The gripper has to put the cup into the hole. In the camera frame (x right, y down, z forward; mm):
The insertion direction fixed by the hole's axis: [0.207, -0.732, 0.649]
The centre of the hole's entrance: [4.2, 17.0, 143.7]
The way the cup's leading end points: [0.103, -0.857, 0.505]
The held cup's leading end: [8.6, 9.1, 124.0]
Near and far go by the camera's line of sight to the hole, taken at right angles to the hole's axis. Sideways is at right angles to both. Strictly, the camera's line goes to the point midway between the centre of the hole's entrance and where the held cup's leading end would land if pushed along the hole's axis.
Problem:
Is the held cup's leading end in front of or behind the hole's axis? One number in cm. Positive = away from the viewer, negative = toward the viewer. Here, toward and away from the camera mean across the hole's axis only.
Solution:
-2.04

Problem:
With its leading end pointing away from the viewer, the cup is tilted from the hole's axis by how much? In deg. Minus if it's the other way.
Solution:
-10

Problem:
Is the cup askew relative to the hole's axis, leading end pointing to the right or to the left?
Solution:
left

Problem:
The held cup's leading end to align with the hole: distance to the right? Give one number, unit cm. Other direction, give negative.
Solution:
-0.40
